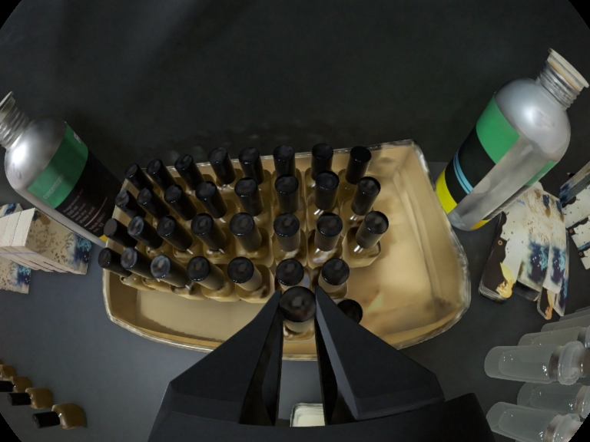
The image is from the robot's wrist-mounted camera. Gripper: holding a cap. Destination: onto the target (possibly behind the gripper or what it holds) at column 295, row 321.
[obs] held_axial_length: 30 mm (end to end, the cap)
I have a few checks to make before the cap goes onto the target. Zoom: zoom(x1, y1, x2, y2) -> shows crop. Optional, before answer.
zoom(240, 260, 340, 360)
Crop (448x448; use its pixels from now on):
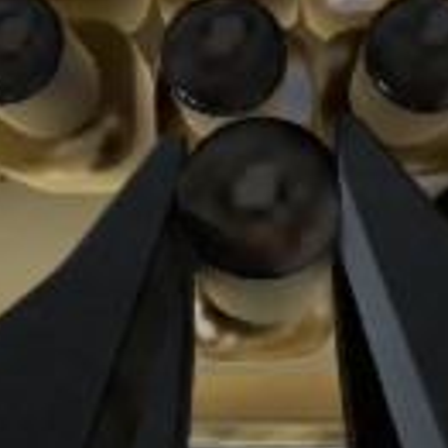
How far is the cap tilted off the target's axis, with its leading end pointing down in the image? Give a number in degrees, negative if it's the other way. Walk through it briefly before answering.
Leading end at x=263, y=258
20 mm back along its center line: x=262, y=218
If it were straight, that would be at x=260, y=251
The difference has a component of 33.2 px up in the image
At about 10.03 px/mm, that's 33.2 / 10.03 = 3.3 mm
Its rear end leans asin(3.3 / 20) = 9° that way, so its leading end points down in the image
=> +9
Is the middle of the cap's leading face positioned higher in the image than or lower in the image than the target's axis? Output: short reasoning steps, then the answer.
Leading end at x=263, y=258, target at x=246, y=276
Gap along the axis ≈ 3.4 mm
Pushed straight on, it lands at x=264, y=259
Its miss has a component of 17.0 px up in the image
Scale that way ≈ 8.27 px/mm
Offset = 17.0 / 8.27 = 2.1 mm
=> higher
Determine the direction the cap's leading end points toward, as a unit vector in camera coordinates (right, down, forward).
[0.02, 0.56, 0.83]
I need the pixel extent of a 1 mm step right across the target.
8.4
